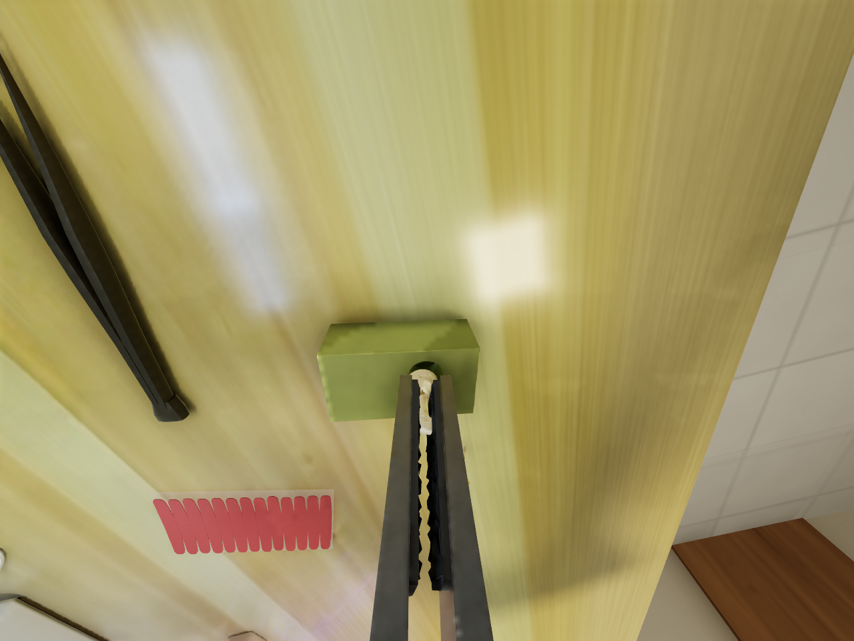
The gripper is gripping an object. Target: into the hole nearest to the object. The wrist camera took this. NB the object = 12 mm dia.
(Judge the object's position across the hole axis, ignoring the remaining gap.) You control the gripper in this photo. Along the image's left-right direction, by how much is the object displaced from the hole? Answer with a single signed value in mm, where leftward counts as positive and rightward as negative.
+2 mm
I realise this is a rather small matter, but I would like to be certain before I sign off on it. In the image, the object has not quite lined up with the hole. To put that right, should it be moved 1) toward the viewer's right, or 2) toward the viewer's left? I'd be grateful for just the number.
1
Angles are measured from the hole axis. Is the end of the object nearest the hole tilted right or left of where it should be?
right
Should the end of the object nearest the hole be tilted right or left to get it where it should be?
left
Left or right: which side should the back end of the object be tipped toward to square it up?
Right
